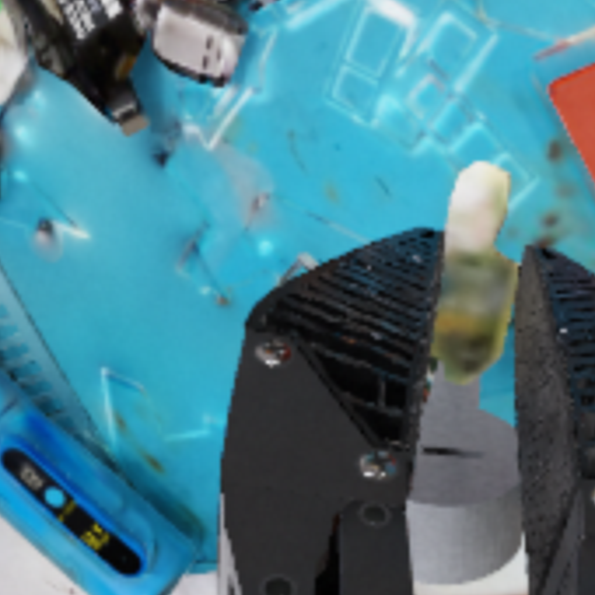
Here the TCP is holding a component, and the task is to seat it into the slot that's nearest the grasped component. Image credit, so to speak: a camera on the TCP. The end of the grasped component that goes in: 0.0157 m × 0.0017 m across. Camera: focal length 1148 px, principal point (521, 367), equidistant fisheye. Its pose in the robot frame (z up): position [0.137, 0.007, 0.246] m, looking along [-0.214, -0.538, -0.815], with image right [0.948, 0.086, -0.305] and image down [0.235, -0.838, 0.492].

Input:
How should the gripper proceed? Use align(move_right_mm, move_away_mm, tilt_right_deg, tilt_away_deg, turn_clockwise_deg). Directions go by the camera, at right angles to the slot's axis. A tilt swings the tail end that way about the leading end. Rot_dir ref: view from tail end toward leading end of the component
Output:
align(-2.4, 3.4, 0, -3, 7)

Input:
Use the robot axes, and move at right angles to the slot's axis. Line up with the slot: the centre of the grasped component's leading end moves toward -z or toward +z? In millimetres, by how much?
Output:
2 mm -z

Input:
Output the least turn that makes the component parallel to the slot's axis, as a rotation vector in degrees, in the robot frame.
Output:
[3, 0, 0]

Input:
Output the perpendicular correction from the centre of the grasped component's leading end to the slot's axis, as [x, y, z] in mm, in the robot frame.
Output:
[-3.3, 0.0, -2.4]

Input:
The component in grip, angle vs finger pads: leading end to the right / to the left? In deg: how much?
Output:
7° right
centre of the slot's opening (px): (444, 451)
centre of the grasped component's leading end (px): (460, 384)
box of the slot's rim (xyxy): [404, 445, 484, 458]
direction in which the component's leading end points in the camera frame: [-0.09, 0.86, 0.50]
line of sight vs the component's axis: 59°
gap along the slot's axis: 19 mm
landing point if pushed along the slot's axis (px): (455, 462)
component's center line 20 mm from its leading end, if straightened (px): (465, 293)
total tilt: 3°
